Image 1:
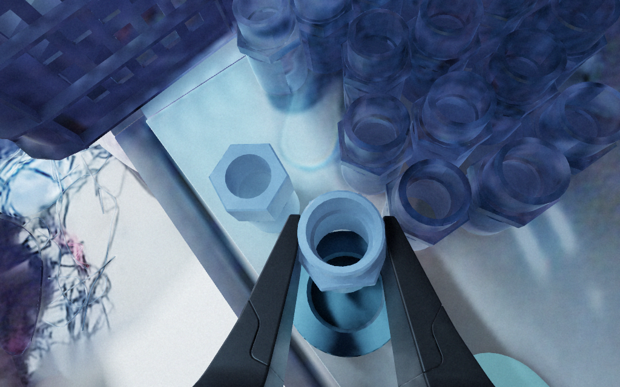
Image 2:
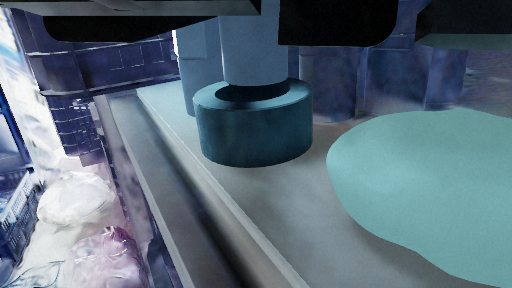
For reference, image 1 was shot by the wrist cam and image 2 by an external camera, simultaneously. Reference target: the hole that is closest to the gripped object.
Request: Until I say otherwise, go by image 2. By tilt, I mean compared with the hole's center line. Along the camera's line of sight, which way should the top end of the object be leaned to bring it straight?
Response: Toward the camera

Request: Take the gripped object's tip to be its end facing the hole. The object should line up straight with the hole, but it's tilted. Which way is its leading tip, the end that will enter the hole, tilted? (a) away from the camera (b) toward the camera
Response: b

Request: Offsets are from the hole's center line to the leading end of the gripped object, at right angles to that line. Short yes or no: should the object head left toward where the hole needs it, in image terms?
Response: Yes

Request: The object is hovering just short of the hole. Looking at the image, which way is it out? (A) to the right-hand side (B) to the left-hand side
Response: A

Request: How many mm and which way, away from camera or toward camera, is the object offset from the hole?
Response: 14 mm away from the camera.
